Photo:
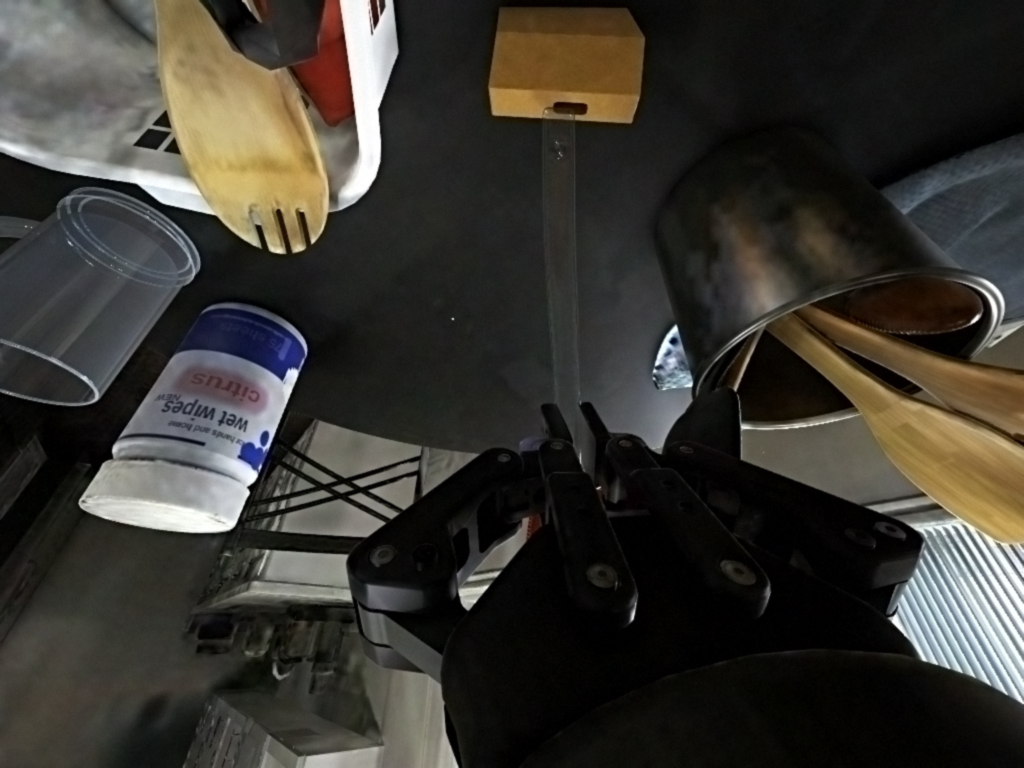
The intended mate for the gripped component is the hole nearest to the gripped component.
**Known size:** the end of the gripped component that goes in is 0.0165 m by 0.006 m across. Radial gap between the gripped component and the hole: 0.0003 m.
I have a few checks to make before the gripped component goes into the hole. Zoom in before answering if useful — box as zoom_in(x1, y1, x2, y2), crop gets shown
zoom_in(490, 90, 640, 240)
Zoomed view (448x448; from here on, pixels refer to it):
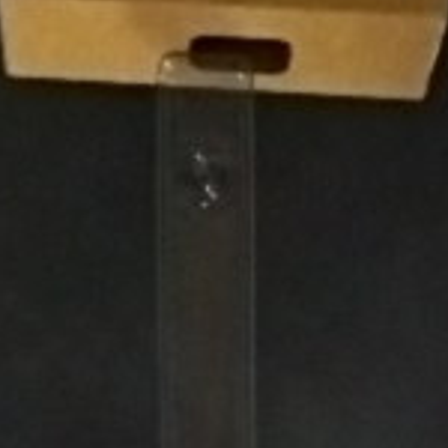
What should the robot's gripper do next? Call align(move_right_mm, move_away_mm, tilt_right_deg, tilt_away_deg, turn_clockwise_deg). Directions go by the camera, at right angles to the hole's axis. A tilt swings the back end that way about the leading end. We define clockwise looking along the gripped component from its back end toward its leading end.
align(5.4, -0.2, -7, -3, -7)
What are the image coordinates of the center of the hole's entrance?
(239, 55)
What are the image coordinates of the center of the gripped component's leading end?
(205, 62)
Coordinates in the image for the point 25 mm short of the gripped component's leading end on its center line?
(208, 203)
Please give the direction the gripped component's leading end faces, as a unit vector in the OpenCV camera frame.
[-0.01, -0.99, 0.10]
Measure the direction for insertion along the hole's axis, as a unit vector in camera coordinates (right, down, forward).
[0.12, -0.98, 0.14]
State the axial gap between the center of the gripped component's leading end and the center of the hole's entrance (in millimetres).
1.5
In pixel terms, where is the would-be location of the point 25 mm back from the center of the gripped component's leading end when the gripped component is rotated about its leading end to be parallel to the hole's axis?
(189, 198)
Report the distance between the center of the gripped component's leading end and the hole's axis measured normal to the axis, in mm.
5.4
